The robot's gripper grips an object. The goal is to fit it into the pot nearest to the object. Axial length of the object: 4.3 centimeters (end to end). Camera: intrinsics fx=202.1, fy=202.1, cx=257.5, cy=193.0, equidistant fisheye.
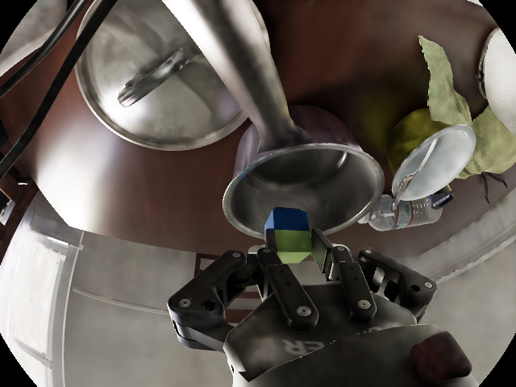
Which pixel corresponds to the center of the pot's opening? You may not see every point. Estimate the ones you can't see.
(306, 206)

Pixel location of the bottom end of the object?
(284, 214)

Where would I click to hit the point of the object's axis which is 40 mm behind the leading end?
(288, 254)

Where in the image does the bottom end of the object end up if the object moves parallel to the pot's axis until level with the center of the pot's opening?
(283, 212)

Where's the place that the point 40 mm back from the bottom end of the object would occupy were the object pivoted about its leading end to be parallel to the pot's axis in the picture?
(288, 254)

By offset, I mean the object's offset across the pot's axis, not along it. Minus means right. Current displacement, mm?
21.9 mm

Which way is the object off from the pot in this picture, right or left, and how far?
Left, 21.9 mm

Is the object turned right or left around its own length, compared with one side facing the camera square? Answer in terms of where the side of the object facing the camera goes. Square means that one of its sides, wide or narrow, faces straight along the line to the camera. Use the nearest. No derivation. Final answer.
Right

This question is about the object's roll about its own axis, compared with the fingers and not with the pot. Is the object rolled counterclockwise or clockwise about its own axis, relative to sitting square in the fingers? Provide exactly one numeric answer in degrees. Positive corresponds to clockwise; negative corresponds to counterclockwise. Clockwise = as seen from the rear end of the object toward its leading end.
10

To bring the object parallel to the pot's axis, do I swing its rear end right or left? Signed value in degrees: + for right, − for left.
1

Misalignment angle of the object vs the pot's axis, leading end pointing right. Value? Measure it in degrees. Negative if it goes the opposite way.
1

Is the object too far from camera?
Yes

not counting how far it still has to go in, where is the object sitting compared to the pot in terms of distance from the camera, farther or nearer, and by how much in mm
farther, 4.5 mm
